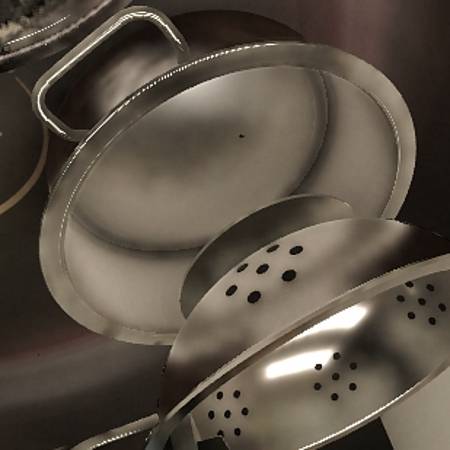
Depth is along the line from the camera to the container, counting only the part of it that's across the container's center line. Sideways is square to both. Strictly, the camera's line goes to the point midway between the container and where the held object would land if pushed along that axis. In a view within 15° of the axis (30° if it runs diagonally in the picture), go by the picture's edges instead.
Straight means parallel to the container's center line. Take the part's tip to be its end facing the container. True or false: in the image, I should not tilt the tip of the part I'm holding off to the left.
True

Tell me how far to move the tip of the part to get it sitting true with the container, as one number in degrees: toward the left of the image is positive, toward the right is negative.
-2.1°

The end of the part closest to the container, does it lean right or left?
It leans left.

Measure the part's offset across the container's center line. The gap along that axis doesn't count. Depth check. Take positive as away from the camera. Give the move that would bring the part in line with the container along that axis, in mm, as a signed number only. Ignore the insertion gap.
-19.8

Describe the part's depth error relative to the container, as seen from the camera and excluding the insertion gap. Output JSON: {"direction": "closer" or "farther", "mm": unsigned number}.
{"direction": "farther", "mm": 19.8}

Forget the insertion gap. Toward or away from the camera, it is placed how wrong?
Too far away from the camera

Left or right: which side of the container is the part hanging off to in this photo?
right

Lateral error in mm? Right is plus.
1.3 mm

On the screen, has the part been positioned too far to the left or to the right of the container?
It has been positioned too far to the right.
